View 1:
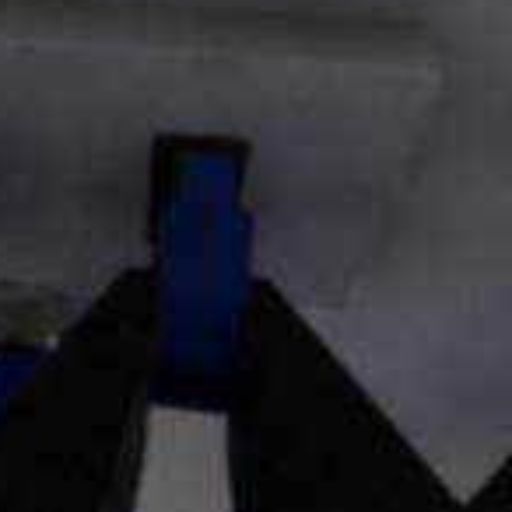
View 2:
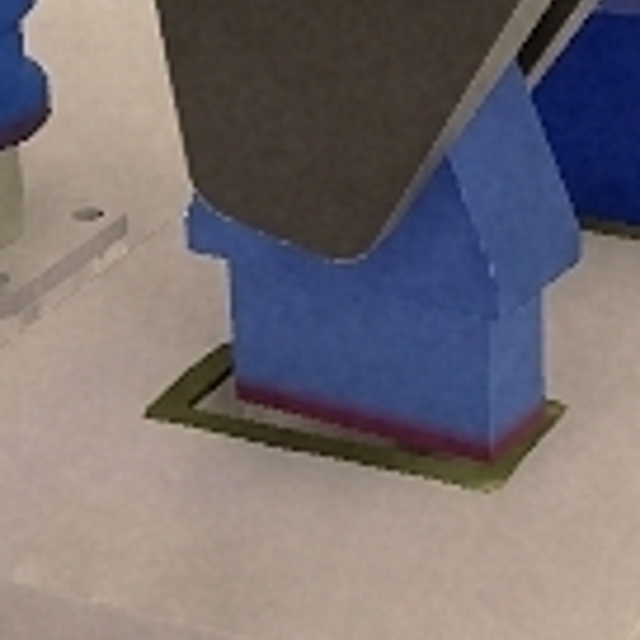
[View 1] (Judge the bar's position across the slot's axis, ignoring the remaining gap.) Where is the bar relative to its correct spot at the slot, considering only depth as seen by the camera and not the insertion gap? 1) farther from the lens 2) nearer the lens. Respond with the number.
2

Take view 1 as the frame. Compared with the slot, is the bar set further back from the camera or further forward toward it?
Further forward

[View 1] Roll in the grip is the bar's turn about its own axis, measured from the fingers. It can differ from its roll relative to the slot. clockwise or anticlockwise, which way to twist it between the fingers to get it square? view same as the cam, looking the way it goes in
anticlockwise

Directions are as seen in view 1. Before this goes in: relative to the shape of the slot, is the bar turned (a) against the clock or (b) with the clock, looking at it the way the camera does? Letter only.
b
